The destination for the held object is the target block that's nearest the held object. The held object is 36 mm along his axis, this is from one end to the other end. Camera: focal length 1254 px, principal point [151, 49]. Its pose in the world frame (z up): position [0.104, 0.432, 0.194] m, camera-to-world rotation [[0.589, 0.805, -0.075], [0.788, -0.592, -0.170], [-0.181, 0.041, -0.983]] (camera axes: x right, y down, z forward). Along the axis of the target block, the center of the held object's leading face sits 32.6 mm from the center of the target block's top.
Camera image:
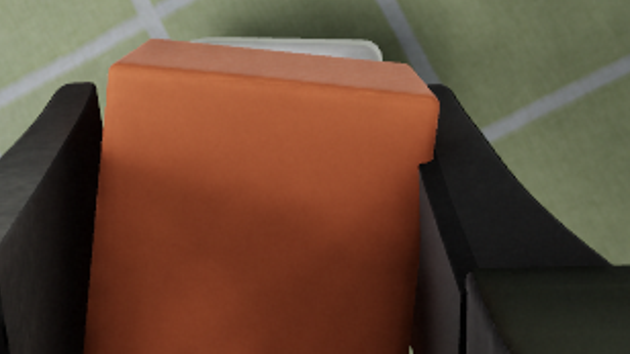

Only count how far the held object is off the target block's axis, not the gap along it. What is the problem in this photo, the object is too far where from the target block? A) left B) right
B
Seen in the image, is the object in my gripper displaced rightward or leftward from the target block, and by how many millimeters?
Rightward, 2.0 mm
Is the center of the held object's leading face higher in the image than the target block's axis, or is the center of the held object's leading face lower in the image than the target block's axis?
Lower
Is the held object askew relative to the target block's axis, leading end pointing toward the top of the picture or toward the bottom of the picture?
Up
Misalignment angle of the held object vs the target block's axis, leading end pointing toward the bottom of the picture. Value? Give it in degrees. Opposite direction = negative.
-3
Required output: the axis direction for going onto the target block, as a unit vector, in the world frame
[0.00, 0.00, -1.00]
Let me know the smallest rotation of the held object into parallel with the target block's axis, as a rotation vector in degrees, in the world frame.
[2, -4, 0]
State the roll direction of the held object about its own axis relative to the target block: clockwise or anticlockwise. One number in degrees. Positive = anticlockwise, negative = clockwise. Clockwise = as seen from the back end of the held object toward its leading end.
-5
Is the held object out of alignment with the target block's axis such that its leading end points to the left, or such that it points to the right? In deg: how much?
4 degrees left
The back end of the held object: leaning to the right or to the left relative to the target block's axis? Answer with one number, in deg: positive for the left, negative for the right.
-4
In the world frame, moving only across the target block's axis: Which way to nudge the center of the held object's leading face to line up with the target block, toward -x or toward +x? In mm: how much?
1.8 mm -x
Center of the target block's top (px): [271, 145]
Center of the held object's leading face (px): [265, 180]
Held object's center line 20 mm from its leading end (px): [261, 212]
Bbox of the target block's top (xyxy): [169, 45, 377, 247]
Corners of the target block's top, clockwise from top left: [172, 45], [377, 50], [372, 247], [169, 237]
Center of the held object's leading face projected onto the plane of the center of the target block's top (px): [284, 150]
